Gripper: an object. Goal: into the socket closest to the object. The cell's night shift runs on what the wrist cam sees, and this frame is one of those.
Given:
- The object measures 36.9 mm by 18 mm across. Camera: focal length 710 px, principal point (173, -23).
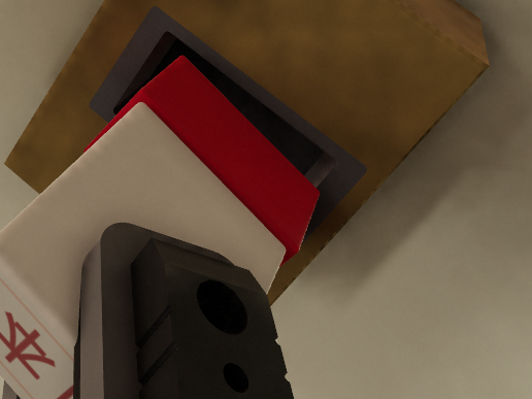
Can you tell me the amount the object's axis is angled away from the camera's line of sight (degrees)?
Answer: 31°
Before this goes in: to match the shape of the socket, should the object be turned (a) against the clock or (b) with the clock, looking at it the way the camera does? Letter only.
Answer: a
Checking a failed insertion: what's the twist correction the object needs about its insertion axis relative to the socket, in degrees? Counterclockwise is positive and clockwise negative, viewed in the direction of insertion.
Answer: 8°
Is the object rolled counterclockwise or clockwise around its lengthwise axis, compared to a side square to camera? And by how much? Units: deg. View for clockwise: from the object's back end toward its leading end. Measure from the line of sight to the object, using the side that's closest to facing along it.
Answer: Clockwise, 9°
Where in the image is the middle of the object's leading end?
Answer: (221, 149)
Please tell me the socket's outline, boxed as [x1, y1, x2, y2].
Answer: [111, 29, 338, 240]
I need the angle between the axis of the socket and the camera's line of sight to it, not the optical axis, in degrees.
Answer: 29°
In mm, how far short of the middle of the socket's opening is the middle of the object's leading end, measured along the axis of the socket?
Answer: 4.8 mm
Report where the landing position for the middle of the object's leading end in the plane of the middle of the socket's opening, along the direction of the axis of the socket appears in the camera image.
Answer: (228, 139)
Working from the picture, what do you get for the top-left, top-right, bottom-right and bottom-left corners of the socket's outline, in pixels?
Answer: (166, 29), (338, 161), (271, 240), (111, 111)
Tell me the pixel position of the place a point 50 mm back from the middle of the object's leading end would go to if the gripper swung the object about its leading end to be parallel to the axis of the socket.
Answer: (113, 308)
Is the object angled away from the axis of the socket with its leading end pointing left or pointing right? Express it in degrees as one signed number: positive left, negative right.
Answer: -1
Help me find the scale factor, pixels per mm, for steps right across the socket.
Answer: 4.8
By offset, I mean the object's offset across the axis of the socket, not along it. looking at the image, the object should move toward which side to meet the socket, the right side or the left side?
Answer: the left side
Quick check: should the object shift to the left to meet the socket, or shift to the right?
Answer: It should shift to the left.
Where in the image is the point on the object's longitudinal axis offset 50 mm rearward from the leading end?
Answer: (107, 307)
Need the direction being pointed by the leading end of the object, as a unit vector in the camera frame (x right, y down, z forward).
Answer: [0.36, -0.20, 0.91]
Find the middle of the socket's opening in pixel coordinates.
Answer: (219, 135)
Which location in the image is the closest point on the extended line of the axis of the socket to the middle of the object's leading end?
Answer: (212, 145)
